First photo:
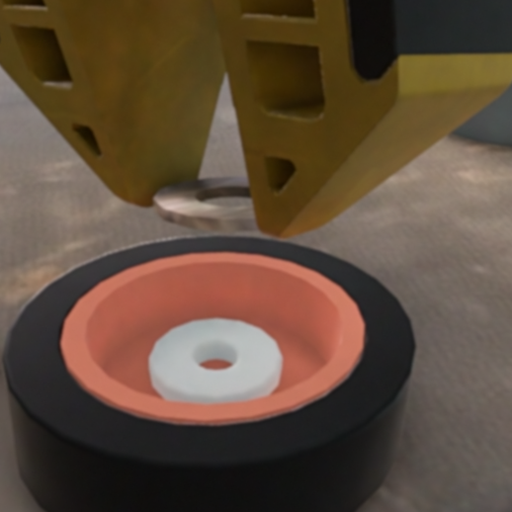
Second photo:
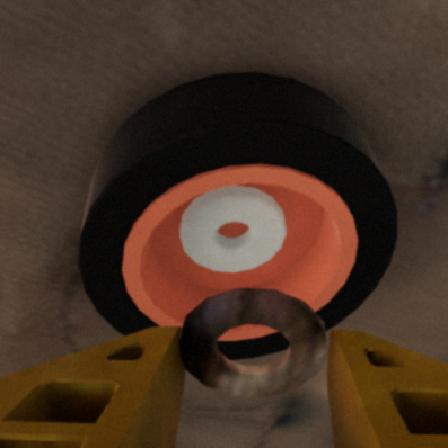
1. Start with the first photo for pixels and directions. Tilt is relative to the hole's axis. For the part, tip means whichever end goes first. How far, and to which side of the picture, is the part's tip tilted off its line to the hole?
2° to the right

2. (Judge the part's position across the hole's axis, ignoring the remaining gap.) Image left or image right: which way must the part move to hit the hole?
Image left

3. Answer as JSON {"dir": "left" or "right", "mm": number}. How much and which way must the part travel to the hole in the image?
{"dir": "left", "mm": 3}

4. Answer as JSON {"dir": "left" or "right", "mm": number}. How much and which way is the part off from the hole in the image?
{"dir": "right", "mm": 3}

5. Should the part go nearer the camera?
Yes

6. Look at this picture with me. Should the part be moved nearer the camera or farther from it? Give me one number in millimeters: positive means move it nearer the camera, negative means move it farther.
+2 mm

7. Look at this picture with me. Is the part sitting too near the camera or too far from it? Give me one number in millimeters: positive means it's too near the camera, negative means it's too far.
-2 mm

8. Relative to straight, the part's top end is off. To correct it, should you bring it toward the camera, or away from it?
toward

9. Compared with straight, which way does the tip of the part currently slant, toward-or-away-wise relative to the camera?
Toward the camera

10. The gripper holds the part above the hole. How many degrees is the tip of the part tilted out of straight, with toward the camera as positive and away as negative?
+10°
